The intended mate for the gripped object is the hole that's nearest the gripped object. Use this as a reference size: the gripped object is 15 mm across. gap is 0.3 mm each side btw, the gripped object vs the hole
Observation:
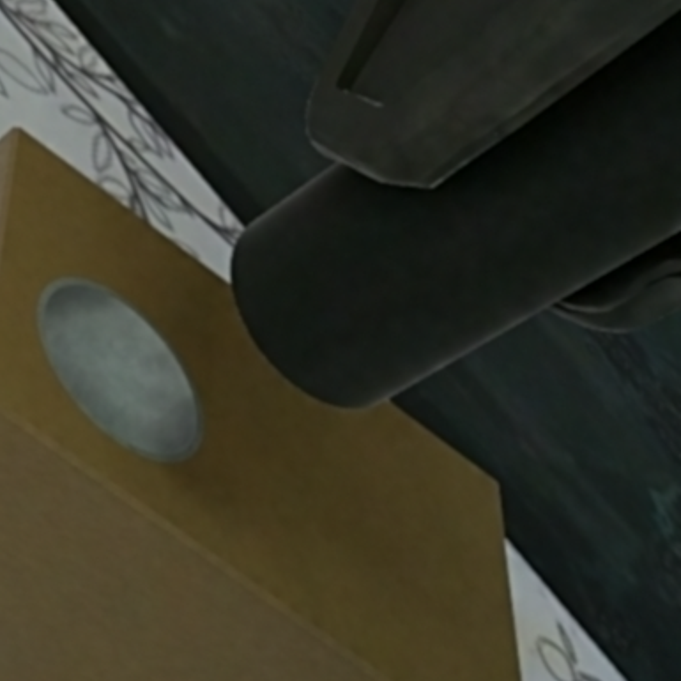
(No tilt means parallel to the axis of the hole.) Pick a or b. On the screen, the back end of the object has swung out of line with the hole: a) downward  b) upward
a
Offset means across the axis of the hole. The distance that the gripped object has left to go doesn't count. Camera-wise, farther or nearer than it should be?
Nearer
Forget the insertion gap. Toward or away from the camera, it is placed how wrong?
Too much toward the camera
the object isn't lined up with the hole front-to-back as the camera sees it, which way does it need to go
back, away from the camera
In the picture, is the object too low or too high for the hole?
It's too low in the picture.
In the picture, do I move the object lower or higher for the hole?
Move it higher in the picture.
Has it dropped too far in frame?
Yes
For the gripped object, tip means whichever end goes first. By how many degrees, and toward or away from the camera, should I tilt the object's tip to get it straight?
12 degrees, toward the camera.
